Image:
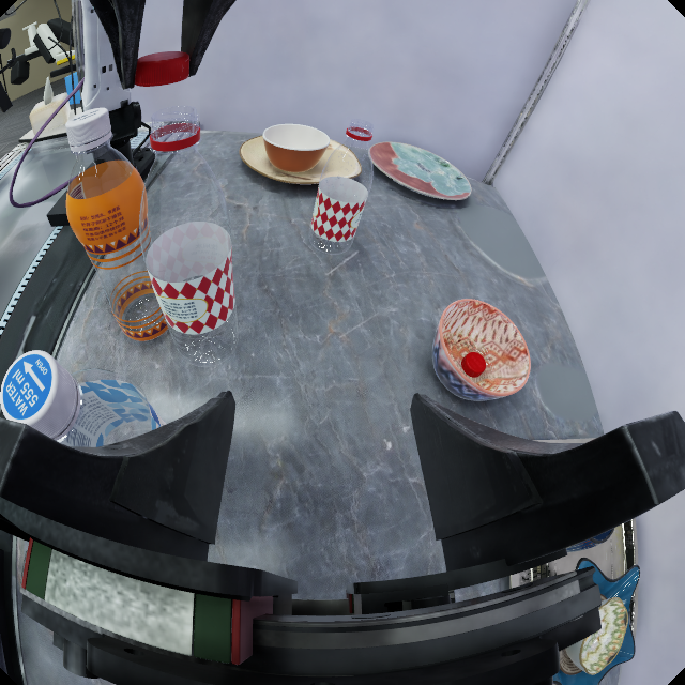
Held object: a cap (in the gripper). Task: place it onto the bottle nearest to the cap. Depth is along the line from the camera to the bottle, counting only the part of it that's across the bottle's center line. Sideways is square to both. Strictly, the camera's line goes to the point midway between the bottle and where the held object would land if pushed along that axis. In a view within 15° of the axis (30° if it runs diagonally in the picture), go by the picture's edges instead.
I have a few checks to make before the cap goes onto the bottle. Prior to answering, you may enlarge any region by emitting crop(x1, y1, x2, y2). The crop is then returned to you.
crop(90, 20, 220, 150)
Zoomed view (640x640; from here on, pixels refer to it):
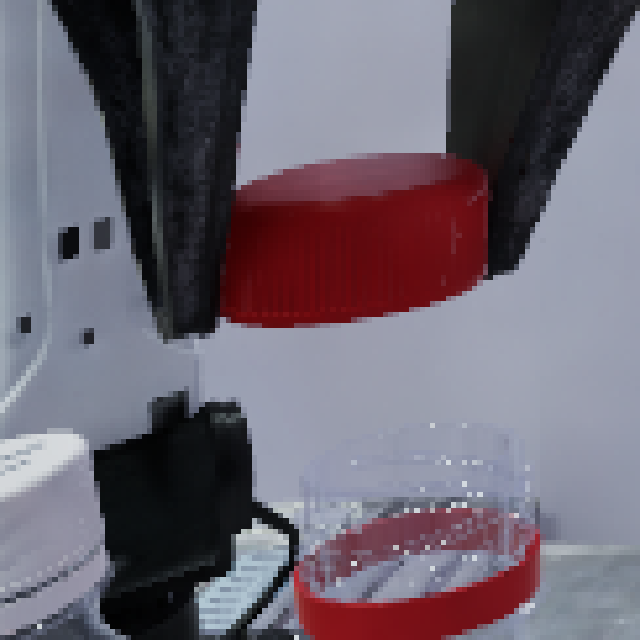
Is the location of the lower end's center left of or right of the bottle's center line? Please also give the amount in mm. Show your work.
Lower end at (350, 287), bottle at (411, 454)
Gap along the axis ≈ 19.2 mm
Pushed straight on, it lands at (357, 449)
Its miss has a component of 54.4 px left
Scale that way ≈ 9.21 px/mm
Offset = 54.4 / 9.21 = 5.9 mm
Final answer: left, 5.9 mm
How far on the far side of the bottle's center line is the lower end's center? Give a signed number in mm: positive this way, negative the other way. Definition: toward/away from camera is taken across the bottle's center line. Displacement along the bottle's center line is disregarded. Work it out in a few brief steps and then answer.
Lower end at (350, 287), bottle at (411, 454)
Gap along the axis ≈ 19.2 mm
Pushed straight on, it lands at (357, 449)
Its miss has a component of 14.9 px away from the camera
Scale that way ≈ 2.65 px/mm
Offset = 14.9 / 2.65 = 5.6 mm
Final answer: 5.6
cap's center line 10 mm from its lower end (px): (352, 199)
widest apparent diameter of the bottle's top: 225 px
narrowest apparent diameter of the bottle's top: 65 px
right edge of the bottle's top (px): (524, 438)
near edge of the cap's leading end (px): (349, 322)
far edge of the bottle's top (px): (408, 423)
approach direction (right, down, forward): [-0.22, 0.52, 0.83]
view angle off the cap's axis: 75°
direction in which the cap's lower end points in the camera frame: [-0.27, 0.48, 0.83]
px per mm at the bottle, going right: 9.3
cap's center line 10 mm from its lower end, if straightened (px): (349, 199)
